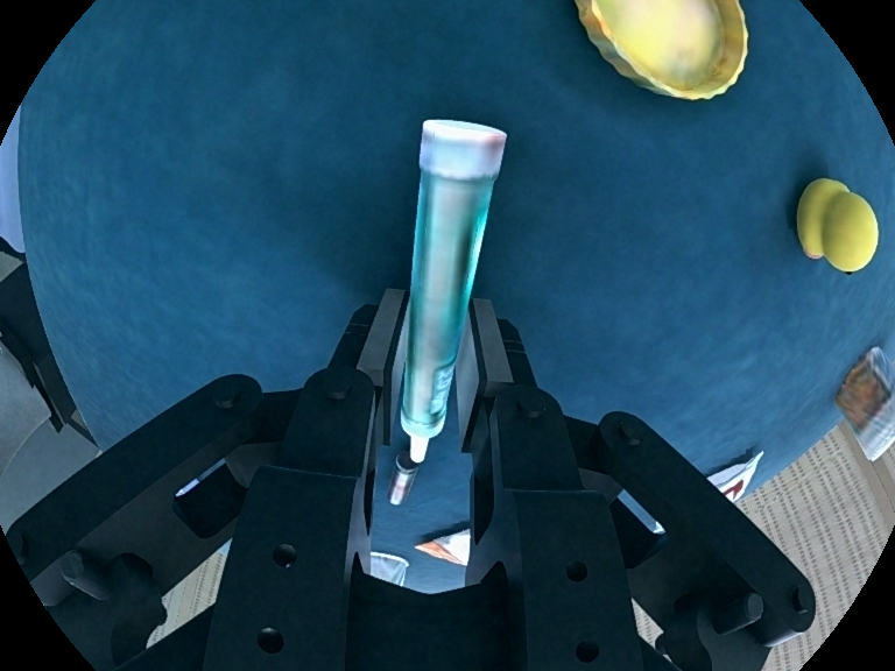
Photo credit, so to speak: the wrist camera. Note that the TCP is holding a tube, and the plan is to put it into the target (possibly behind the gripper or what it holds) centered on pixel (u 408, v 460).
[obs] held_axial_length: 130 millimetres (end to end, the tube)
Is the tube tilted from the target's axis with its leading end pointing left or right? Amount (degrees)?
right, 5°
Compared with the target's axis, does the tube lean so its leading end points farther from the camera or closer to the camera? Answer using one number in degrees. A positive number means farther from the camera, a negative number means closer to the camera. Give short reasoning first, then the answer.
If it were straight, the tube would be seen about 31° from end-on
It's seen about 26° from end-on
Its rear end leans 31 - 26 = 5° closer to the camera, so its leading end points farther from the camera
=> 5
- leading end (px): (417, 456)
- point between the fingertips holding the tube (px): (433, 336)
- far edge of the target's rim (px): (411, 452)
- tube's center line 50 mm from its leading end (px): (426, 390)
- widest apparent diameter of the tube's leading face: 14 px
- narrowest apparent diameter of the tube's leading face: 12 px
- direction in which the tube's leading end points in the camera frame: [-0.13, 0.72, 0.68]
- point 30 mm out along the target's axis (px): (419, 424)
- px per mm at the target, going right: 2.2
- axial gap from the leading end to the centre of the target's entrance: 5.5 mm
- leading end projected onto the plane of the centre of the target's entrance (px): (415, 462)
